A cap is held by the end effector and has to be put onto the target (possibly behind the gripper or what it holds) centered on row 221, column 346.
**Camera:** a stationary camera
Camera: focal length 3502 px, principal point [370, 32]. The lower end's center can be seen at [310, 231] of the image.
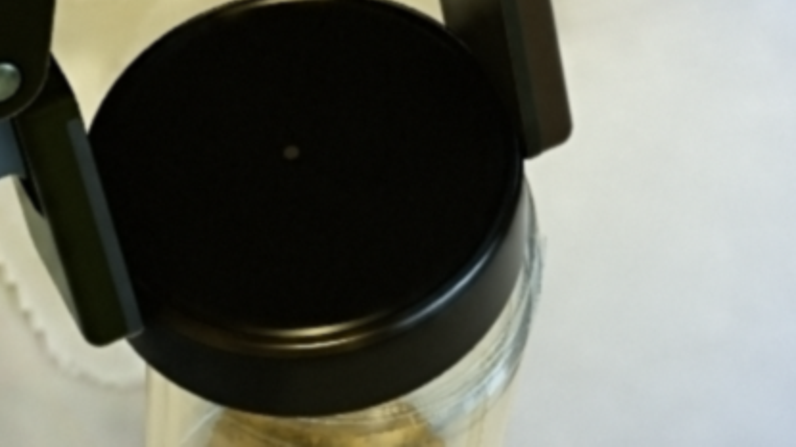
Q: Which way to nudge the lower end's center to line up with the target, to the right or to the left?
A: right

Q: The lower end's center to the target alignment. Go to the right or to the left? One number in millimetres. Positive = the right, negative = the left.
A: 4.1

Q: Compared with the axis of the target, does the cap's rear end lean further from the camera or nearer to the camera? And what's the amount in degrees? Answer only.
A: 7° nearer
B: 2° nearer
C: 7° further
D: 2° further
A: C

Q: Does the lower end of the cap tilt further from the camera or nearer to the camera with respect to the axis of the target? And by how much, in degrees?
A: 7° nearer

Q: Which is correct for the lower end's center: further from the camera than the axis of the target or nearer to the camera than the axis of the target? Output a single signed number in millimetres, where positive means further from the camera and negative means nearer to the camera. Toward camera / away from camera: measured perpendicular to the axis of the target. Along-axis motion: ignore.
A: -3.8

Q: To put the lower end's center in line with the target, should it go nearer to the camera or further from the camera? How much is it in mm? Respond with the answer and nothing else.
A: 3.8 mm further

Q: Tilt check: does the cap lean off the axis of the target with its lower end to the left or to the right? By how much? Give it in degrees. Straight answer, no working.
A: 6° right

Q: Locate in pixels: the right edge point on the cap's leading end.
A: [528, 228]

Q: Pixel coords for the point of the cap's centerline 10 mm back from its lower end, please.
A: [302, 183]

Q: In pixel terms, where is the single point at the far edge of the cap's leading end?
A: [321, 53]

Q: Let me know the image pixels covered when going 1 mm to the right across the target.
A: 8.6

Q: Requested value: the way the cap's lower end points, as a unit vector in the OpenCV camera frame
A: [0.07, 0.59, 0.81]

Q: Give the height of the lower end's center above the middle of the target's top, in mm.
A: 4.7

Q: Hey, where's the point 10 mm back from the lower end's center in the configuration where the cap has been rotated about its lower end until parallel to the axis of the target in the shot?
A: [311, 192]

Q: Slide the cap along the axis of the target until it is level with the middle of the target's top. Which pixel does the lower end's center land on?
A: [309, 248]
